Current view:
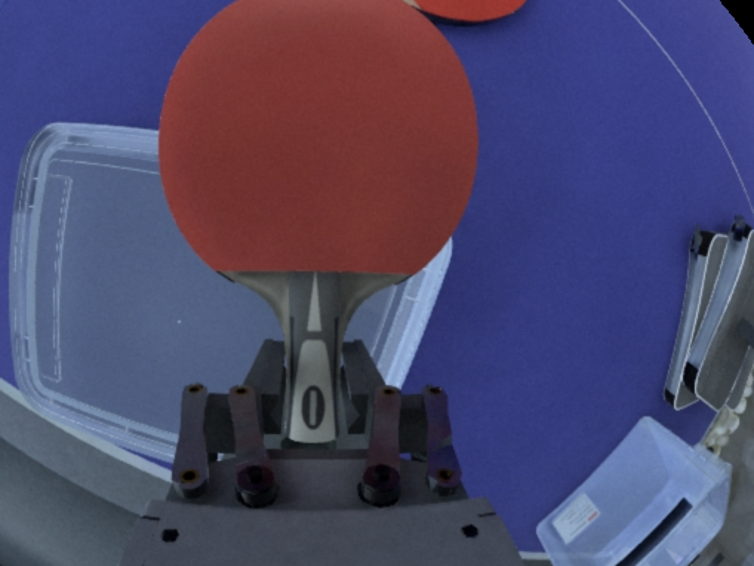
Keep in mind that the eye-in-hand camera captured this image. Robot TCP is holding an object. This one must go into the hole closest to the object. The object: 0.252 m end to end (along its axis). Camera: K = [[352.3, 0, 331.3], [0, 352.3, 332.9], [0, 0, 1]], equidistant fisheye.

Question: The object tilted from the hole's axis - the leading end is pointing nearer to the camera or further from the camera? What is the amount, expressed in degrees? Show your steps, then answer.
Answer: If it were straight, the object would be seen about 54° from end-on
It's seen about 51° from end-on
Its rear end leans 54 - 51 = 3° nearer to the camera, so its leading end points further from the camera
So: Further, 3°
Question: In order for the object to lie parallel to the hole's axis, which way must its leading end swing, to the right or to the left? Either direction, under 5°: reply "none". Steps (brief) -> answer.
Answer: Leading end at [312, 430]
50 mm back along its center line: [313, 359]
If it were straight, that would be at [312, 357]
The difference has a component of 0.5 px to the right
At about 1.82 px/mm, that's 0.5 / 1.82 = 0.3 mm
Its rear end leans asin(0.3 / 50) = 0° that way
So: none
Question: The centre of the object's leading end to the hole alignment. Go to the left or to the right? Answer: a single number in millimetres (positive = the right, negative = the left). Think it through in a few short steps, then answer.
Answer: Leading end at [312, 430], hole at [308, 444]
Gap along the axis ≈ 11.9 mm
Pushed straight in, it lands at [312, 445]
Its miss has a component of 4.0 px to the right
Scale that way ≈ 1.57 px/mm
Offset = 4.0 / 1.57 = 2.5 mm
So: -2.5
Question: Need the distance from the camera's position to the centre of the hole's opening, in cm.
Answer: 22.8 cm
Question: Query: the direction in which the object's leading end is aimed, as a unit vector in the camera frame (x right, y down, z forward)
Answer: [-0.04, 0.92, 0.40]
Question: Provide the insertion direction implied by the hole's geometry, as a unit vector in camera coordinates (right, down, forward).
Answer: [-0.03, 0.94, 0.34]
